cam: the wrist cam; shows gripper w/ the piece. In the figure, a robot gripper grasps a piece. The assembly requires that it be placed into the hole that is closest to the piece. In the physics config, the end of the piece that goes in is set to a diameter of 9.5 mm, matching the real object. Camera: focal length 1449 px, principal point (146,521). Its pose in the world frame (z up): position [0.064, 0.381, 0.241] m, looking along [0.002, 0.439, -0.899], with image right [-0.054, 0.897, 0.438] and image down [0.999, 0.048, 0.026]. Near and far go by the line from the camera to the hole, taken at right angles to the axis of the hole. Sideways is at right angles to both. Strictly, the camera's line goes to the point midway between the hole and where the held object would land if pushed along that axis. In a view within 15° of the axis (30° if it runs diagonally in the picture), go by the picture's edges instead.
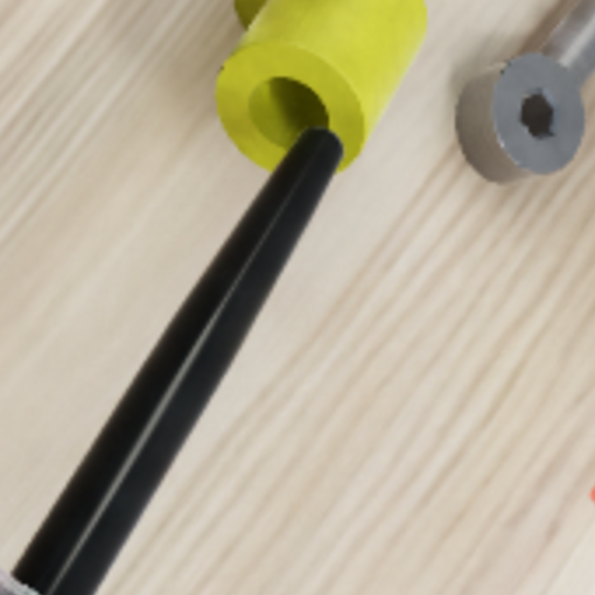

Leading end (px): (325,139)
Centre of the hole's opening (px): (288,114)
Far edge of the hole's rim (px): (271,142)
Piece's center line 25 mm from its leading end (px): (260,245)
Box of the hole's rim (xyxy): [248, 76, 329, 151]
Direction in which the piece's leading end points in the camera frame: [0.45, -0.77, 0.45]
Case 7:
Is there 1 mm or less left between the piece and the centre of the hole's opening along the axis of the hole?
No
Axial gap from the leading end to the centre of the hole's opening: 5 mm
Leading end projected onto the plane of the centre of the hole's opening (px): (336,121)
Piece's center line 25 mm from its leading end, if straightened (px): (266,237)
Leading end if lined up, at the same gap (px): (277,132)
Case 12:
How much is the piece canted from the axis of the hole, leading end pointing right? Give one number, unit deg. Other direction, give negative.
0
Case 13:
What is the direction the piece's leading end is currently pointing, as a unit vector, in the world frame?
[-0.79, 0.57, -0.22]
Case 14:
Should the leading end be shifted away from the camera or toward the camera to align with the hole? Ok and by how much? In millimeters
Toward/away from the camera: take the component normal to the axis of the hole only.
Away, 4 mm
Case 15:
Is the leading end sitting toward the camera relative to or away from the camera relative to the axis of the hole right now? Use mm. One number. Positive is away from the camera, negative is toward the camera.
-4
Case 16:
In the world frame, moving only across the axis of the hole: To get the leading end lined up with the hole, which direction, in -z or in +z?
-z
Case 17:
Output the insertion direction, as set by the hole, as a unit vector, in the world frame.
[-0.76, 0.58, -0.31]
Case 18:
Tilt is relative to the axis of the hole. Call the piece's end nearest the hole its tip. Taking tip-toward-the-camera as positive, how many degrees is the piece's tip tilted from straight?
5 degrees
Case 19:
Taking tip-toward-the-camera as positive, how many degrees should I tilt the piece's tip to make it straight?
-5 degrees
